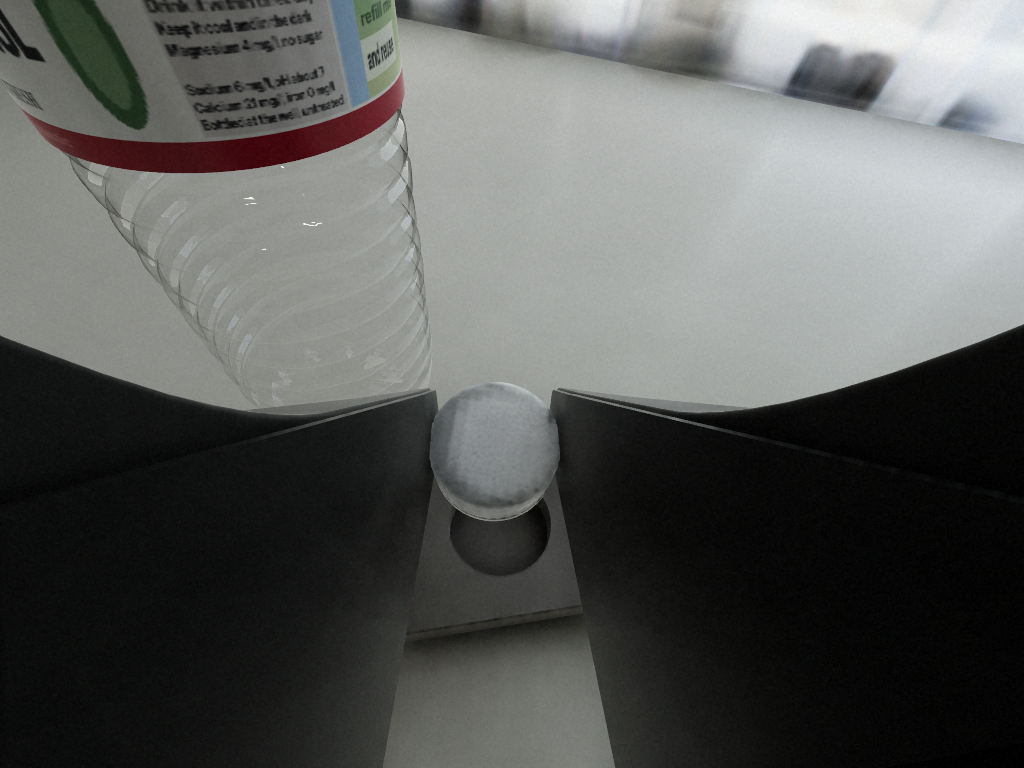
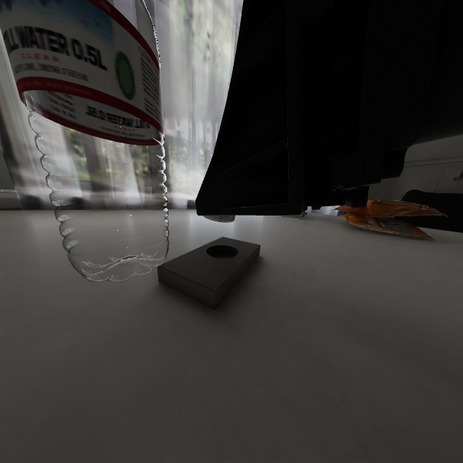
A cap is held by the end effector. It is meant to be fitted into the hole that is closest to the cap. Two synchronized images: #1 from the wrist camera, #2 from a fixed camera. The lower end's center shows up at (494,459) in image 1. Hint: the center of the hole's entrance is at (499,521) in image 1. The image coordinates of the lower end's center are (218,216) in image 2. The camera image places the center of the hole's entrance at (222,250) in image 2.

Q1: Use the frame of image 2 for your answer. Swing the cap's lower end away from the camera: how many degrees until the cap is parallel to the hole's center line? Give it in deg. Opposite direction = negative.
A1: -8

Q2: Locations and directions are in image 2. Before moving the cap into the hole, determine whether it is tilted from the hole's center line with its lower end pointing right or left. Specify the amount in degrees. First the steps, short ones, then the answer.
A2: Lower end at (218,216)
10 mm back along its center line: (220,205)
If it were straight, that would be at (219,204)
The difference has a component of 1.6 px right
At about 1.19 px/mm, that's 1.6 / 1.19 = 1.3 mm
Its back end leans asin(1.3 / 10) = 7° that way, so its lower end points left
=> left, 7 degrees

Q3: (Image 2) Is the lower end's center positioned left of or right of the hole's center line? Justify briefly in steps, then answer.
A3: Lower end at (218,216), hole at (222,250)
Gap along the axis ≈ 31.7 mm
Pushed straight in, it lands at (217,250)
Its miss has a component of 4.9 px left
Scale that way ≈ 1.08 px/mm
Offset = 4.9 / 1.08 = 4.5 mm
=> left
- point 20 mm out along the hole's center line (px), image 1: (502,494)
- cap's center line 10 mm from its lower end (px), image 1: (494,446)
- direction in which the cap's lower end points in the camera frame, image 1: [-0.05, 0.44, 0.90]
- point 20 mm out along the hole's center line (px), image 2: (223,230)
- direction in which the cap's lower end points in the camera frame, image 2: [-0.20, 0.91, 0.37]
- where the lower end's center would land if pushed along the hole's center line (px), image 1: (491,508)

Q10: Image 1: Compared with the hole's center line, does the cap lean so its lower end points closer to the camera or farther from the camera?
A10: farther

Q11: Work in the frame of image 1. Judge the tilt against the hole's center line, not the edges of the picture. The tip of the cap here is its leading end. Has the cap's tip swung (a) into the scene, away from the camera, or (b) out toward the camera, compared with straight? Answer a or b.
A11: a
